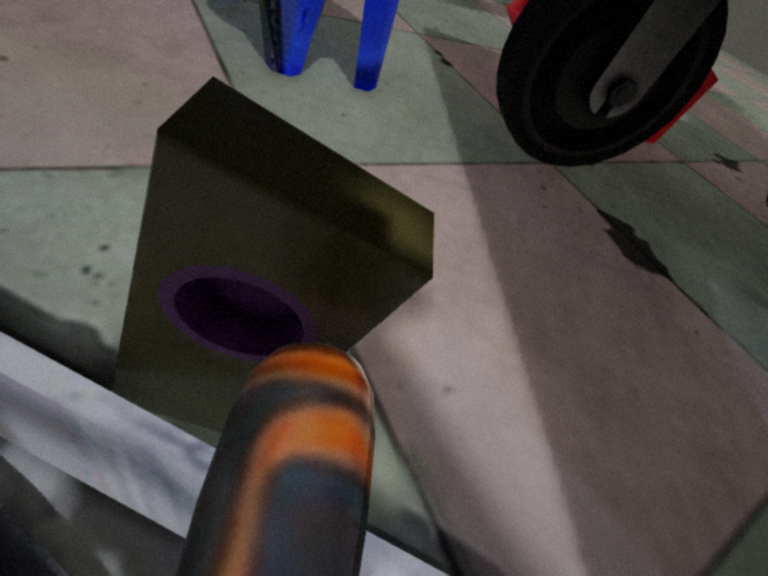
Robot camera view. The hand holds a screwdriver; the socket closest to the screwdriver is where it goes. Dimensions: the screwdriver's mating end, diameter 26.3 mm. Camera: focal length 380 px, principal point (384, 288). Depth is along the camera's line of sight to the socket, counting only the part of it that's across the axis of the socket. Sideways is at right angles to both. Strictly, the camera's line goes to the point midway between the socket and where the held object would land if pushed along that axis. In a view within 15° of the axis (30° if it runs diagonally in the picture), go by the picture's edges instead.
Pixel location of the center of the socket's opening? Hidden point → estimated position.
(240, 321)
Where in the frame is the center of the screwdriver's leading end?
(319, 357)
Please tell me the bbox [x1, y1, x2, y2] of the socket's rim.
[173, 277, 303, 355]
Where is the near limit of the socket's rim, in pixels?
(247, 282)
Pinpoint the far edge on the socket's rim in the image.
(235, 351)
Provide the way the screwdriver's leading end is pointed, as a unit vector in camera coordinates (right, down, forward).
[0.06, -0.69, 0.72]
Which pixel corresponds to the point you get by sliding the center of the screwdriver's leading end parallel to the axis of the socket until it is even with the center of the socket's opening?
(323, 341)
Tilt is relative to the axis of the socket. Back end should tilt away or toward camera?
away
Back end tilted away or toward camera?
toward
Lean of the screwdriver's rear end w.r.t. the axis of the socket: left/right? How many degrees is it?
0°
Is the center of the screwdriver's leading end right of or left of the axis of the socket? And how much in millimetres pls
Right, 19.0 mm
